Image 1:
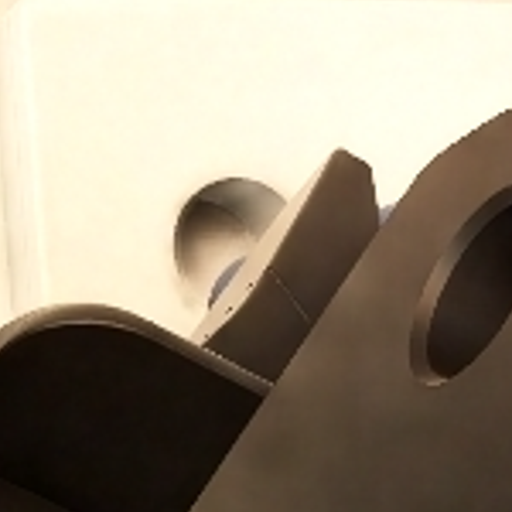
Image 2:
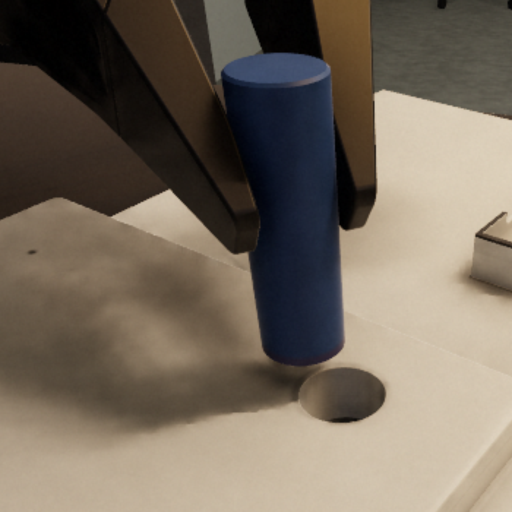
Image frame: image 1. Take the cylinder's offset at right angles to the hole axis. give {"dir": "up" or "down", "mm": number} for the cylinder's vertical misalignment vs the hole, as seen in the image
{"dir": "down", "mm": 8.9}
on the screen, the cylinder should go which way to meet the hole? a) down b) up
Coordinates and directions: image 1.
b
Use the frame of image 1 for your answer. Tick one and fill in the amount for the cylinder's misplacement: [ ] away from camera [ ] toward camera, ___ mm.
Toward camera, 3.1 mm
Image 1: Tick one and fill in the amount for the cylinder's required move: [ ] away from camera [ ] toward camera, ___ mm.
Away from camera, 3.1 mm
